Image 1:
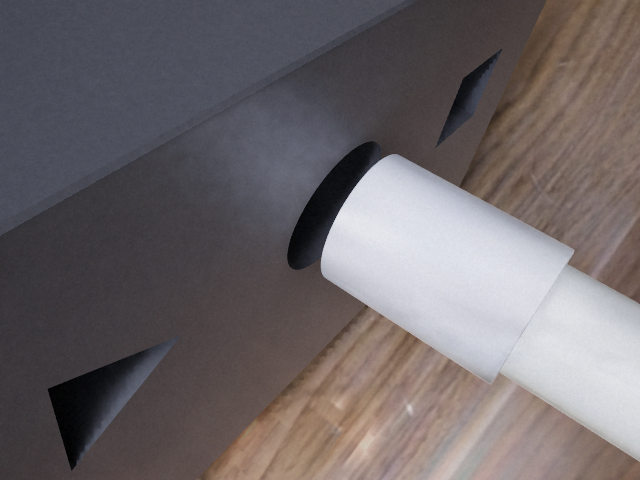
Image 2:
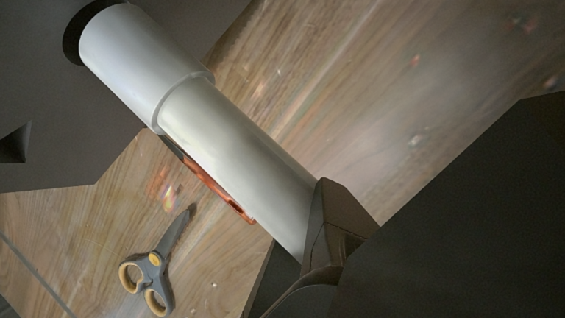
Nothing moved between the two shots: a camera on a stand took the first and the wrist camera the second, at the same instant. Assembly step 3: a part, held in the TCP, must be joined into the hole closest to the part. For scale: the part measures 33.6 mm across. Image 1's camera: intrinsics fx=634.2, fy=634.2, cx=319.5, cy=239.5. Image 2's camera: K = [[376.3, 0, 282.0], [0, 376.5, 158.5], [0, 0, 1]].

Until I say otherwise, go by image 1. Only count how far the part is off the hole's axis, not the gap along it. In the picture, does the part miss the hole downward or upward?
It misses upward in the picture.

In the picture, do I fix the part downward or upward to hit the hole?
Fix it downward in the picture.

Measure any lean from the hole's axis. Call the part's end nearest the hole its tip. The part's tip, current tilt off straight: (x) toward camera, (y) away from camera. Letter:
y

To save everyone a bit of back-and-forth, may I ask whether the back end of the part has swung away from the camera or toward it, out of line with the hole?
Toward

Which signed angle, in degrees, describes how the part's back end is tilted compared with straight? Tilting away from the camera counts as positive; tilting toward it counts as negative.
-1.8°

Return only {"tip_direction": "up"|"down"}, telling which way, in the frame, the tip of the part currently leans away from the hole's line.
{"tip_direction": "down"}

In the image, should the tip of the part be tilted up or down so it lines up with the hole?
up

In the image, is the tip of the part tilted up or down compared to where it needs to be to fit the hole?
down

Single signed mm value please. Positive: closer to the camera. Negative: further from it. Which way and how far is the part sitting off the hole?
-2.0

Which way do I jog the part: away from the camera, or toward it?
toward
